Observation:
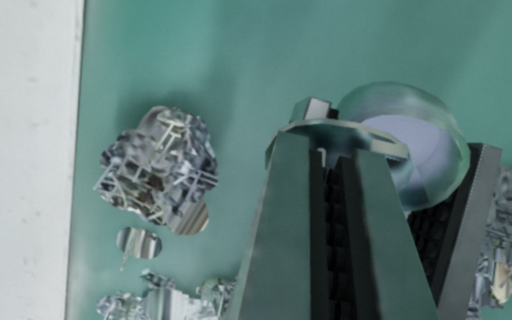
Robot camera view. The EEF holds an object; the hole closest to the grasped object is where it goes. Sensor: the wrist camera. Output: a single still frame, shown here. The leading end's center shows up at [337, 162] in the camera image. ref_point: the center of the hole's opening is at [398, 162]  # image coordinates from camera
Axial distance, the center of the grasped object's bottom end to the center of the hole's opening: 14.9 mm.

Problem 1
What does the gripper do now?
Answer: Tilt the object's back end 8 degrees to the right and 16 degrees toward the viewer, pivoting on its leading end. Shift the object 10.5 mm to the right and 12.6 mm away from the viewer. Then slide it straight in.
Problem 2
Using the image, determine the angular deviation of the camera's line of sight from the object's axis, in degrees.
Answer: 51
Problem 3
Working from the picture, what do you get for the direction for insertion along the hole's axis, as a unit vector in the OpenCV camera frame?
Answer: [0.08, -0.55, 0.83]
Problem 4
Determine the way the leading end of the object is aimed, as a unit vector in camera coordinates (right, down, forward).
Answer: [0.14, -0.77, 0.62]
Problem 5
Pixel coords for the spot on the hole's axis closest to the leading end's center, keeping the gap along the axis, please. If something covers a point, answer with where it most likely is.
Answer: [411, 210]
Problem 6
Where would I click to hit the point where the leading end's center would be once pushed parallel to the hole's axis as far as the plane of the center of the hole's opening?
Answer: [333, 118]
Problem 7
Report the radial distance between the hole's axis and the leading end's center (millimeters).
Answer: 16.4
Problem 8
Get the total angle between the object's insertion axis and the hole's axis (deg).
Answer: 18
